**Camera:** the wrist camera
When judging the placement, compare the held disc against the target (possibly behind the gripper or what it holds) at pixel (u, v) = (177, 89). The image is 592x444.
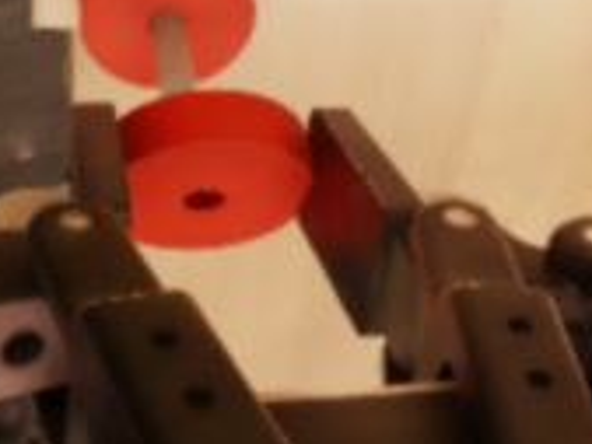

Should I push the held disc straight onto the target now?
No. Tilt the held disc's rear end 3 deg right and 13 deg toward the camera, pivoting on its leading end. Shift the held disc 2.3 mm left and 2.8 mm away from the camera. Then slide it straight on.
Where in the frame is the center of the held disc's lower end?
(201, 150)
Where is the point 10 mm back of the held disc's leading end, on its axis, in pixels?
(207, 200)
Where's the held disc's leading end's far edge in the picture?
(210, 201)
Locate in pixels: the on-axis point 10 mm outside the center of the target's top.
(183, 123)
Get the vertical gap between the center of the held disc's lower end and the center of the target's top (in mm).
20.6 mm
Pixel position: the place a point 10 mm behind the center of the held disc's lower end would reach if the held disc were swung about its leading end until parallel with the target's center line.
(208, 192)
